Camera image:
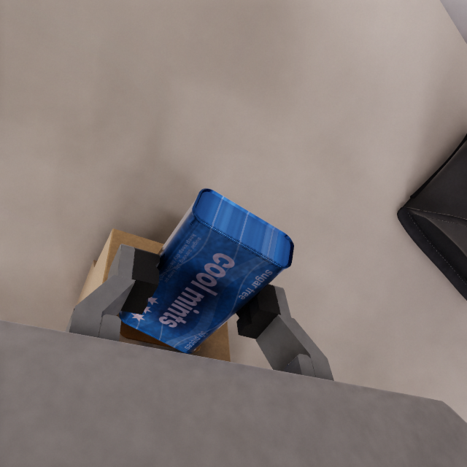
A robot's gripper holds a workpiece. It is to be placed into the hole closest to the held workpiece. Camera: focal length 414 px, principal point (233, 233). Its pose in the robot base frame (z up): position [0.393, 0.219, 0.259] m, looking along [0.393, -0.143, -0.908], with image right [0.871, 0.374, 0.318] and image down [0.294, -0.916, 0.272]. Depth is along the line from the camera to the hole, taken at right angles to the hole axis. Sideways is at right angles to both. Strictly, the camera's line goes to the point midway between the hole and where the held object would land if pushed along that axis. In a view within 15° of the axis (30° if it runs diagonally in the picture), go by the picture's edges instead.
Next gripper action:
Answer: Swing the workpiece's tail end 3° left and 6° away from the camera, pivoting on its leading end. Turn it 15° counterclockwise, as seen from its tail end. Shift the workpiece 1.7 mm right. Then slide it straight in.

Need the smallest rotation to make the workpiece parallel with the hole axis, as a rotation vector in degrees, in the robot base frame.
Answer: [-7, 0, 0]

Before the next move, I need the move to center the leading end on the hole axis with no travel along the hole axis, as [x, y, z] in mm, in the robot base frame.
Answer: [1.4, -0.5, 0.8]

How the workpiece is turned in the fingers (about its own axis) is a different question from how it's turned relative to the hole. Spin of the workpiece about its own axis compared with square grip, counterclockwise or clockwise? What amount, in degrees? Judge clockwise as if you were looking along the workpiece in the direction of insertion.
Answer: Clockwise, 15°

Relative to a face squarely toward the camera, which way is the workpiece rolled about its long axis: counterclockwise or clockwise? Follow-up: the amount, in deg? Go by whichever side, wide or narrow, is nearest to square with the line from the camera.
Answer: Counterclockwise, 17°

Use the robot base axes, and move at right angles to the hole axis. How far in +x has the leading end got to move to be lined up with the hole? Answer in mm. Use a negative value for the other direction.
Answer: 1.4

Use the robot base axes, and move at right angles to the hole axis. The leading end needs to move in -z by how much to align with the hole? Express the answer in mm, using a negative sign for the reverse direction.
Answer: -0.8
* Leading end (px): (160, 323)
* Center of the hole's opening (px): (161, 328)
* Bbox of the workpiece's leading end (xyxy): [114, 290, 202, 357]
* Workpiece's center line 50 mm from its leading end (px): (209, 268)
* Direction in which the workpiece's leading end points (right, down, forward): [-0.50, 0.57, 0.65]
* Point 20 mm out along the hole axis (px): (179, 305)
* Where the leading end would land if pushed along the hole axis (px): (159, 326)
